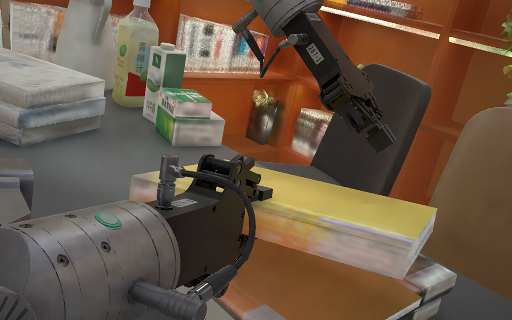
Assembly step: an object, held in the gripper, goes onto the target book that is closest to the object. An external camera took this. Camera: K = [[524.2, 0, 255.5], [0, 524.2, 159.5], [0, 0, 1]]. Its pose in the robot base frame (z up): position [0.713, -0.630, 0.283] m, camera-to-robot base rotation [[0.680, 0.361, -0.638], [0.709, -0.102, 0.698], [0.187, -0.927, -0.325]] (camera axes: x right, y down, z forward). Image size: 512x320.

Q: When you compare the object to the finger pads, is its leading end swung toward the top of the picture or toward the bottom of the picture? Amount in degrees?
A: down, 89°
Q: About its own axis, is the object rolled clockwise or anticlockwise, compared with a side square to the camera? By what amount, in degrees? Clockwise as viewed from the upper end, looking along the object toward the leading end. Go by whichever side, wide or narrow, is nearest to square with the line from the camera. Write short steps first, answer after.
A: Across its leading end, its midline runs from (182, 188) to (420, 252)
Square to the camera, that would run from (164, 195) to (419, 239)
So it's rolled about 20° clockwise
Answer: clockwise, 20°
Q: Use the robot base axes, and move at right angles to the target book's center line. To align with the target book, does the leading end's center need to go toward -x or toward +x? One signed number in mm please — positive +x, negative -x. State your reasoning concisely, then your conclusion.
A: Move to the right ≈ -7.8 mm, along [0.79, 0.61, 0.00]
Move further from the camera ≈ 12.3 mm, along [-0.61, 0.79, 0.00]
x: -7.8 × 0.79 + 12.3 × -0.61 = -13.7 mm
Answer: -13.7
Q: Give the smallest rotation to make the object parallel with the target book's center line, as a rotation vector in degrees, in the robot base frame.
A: [5, 9, 0]
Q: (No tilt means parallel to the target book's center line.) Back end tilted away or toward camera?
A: away
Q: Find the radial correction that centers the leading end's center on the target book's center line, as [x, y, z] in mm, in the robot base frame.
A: [-13.7, 5.0, 0.0]
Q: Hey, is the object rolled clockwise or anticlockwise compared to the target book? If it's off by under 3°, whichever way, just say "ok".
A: anticlockwise
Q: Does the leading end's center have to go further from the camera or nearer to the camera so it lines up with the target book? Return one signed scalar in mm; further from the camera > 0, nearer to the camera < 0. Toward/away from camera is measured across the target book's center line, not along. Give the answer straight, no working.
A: 12.3
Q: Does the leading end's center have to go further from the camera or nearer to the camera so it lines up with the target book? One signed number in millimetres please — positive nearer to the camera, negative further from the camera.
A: -12.3
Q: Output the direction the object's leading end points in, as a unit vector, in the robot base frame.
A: [0.15, -0.09, -0.98]
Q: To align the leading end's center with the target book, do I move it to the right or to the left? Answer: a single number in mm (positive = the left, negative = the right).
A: 7.8
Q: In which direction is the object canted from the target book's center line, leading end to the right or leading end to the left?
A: right
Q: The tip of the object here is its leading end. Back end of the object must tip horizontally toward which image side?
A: Right
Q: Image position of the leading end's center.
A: (289, 217)
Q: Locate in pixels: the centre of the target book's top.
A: (270, 256)
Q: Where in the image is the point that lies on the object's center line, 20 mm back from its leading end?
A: (293, 193)
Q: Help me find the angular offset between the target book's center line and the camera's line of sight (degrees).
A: 61°
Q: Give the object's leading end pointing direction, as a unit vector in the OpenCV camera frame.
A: [-0.15, 0.98, 0.16]
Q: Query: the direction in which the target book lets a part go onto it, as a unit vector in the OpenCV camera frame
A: [-0.19, 0.93, 0.33]
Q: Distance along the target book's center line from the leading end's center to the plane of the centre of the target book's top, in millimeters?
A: 46.1 mm
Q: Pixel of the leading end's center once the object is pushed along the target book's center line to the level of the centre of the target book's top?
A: (278, 265)
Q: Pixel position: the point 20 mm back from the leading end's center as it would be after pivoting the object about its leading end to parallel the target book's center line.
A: (294, 195)
